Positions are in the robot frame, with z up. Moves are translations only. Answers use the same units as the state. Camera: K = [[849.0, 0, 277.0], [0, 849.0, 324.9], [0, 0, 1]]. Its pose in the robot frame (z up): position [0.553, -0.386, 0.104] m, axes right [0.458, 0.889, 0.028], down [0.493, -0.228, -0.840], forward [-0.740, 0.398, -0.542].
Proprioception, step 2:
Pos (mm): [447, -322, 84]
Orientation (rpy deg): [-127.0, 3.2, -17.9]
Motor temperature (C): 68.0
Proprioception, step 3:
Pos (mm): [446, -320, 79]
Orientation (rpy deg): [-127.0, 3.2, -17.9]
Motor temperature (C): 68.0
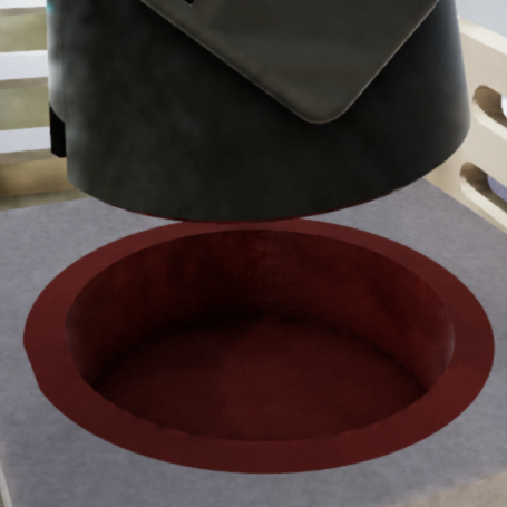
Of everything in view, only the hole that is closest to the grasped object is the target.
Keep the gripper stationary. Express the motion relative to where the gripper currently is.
[0, 0, 0]

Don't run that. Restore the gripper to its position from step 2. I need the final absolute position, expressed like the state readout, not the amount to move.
[447, -322, 84]
